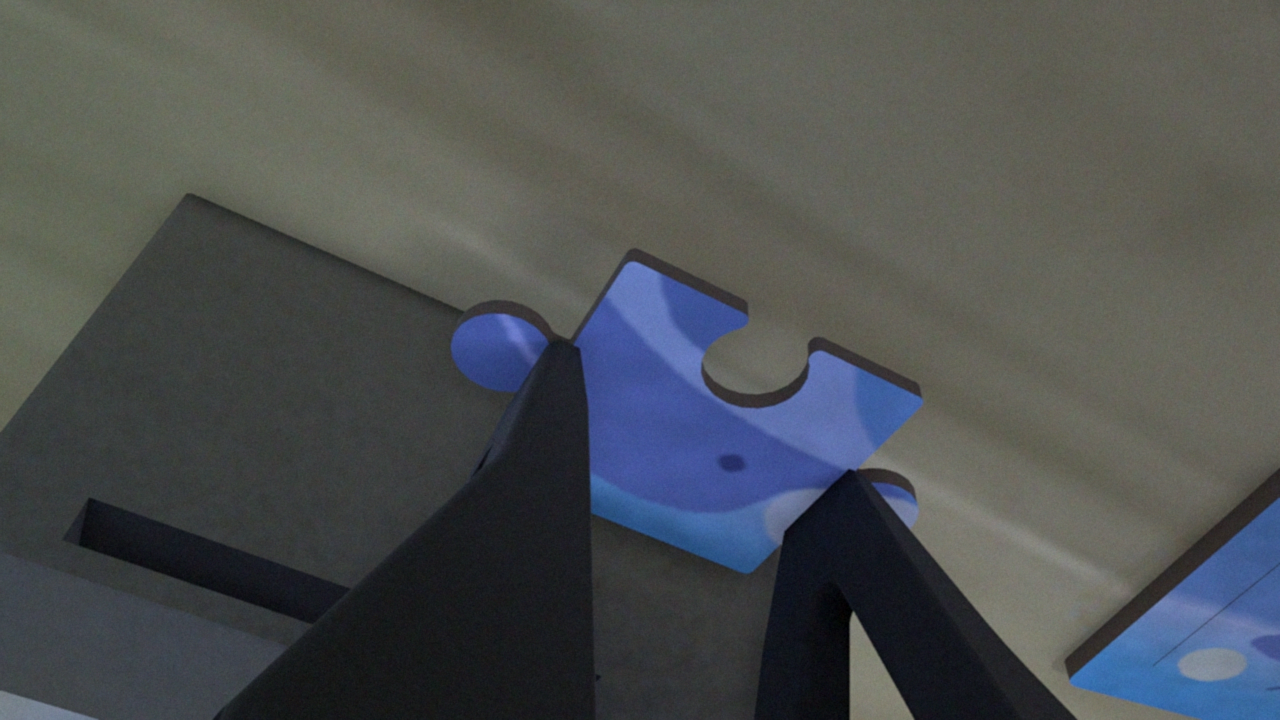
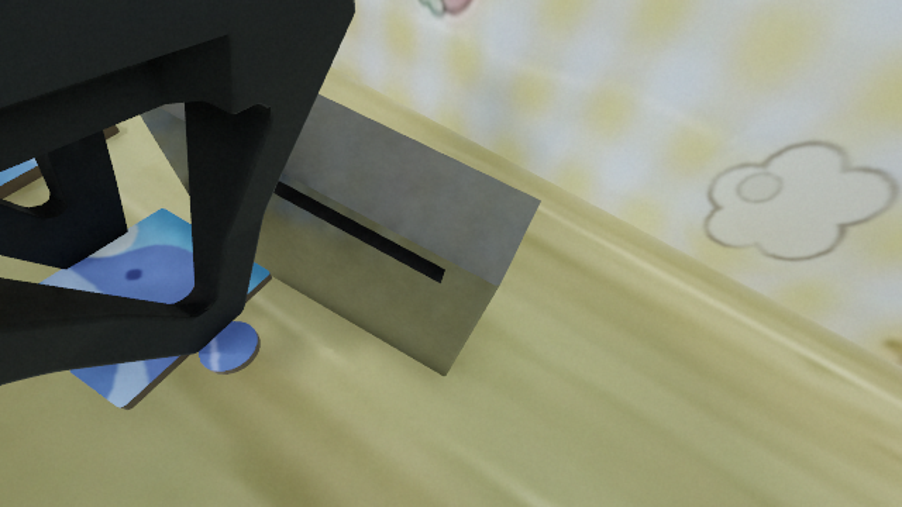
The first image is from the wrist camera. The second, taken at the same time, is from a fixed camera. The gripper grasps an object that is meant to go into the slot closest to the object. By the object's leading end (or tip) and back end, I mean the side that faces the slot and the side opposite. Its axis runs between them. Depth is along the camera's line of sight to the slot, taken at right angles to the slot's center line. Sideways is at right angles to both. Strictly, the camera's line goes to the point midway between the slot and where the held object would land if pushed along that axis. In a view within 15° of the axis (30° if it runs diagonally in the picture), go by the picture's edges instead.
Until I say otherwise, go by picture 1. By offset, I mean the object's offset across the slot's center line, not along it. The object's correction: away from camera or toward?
Toward the camera.
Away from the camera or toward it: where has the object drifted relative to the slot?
Away from it
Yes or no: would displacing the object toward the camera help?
Yes
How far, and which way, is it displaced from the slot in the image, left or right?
21.5 mm right
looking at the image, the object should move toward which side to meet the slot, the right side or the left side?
the left side
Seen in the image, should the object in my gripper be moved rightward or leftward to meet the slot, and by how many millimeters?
Leftward, 21.5 mm
